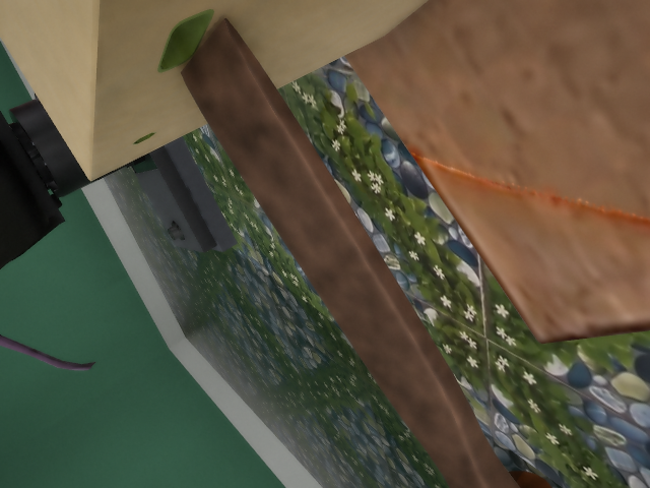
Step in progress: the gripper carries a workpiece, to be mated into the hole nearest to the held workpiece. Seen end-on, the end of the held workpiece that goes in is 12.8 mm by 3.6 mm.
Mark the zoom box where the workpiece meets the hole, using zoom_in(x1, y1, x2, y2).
zoom_in(110, 0, 490, 380)
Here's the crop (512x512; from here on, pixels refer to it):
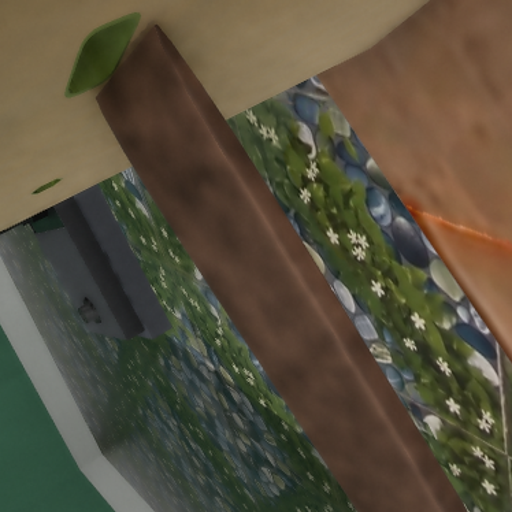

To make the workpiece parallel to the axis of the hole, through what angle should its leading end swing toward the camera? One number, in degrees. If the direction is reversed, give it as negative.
0

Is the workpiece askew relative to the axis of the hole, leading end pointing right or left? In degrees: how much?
Left, 3°

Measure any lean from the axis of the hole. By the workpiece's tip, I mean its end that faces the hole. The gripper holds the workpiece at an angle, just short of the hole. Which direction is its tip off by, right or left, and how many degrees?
Left, 3 degrees

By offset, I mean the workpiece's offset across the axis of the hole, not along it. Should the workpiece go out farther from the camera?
No

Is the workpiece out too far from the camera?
Yes

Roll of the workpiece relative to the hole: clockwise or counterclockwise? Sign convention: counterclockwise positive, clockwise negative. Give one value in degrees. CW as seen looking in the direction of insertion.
-16

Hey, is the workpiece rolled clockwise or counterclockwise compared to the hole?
Clockwise
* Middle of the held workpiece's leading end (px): (123, 63)
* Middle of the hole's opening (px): (99, 59)
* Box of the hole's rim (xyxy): [68, 18, 135, 93]
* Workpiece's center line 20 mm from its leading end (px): (248, 259)
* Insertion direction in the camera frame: [-0.48, -0.86, -0.15]
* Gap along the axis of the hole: 0.8 mm
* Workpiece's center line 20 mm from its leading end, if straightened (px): (237, 266)
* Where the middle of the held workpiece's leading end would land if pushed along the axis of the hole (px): (118, 54)
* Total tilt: 3°
